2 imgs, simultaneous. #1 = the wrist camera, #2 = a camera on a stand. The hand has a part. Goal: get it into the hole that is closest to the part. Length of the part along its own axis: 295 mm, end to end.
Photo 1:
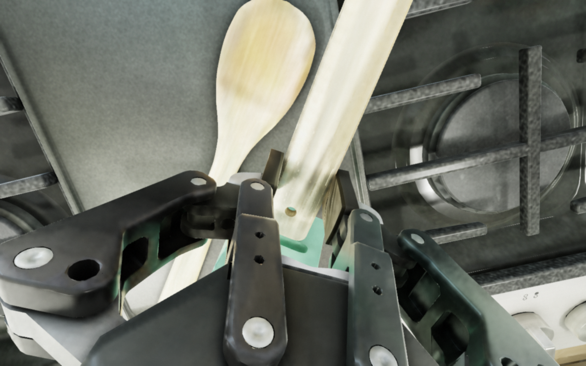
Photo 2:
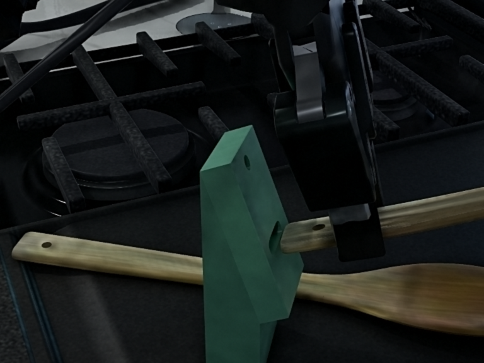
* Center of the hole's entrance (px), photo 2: (275, 237)

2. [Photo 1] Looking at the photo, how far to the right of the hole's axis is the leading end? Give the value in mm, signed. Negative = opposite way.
-4
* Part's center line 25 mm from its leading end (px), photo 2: (334, 227)
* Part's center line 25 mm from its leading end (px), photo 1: (295, 199)
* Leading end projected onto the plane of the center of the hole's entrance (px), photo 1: (281, 235)
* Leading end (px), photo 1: (282, 231)
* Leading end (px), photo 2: (284, 239)
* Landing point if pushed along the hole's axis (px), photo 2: (278, 240)

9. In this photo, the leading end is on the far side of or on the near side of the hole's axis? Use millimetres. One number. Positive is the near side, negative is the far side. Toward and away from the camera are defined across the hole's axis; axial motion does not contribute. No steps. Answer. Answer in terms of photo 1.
-3

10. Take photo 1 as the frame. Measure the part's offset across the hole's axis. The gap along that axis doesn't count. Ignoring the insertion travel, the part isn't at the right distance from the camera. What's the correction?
Bring it closer to the camera.
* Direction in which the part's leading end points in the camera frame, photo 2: [-0.93, 0.23, 0.30]
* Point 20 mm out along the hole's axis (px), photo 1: (295, 217)
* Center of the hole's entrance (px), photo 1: (285, 241)

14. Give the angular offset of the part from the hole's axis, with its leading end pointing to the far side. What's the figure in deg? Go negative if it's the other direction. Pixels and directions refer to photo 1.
-1

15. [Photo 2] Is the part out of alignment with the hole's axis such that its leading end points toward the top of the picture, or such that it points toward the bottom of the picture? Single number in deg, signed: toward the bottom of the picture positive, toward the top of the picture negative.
-1

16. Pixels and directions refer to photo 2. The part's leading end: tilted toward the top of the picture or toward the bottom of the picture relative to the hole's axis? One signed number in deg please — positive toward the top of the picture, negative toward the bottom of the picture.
1
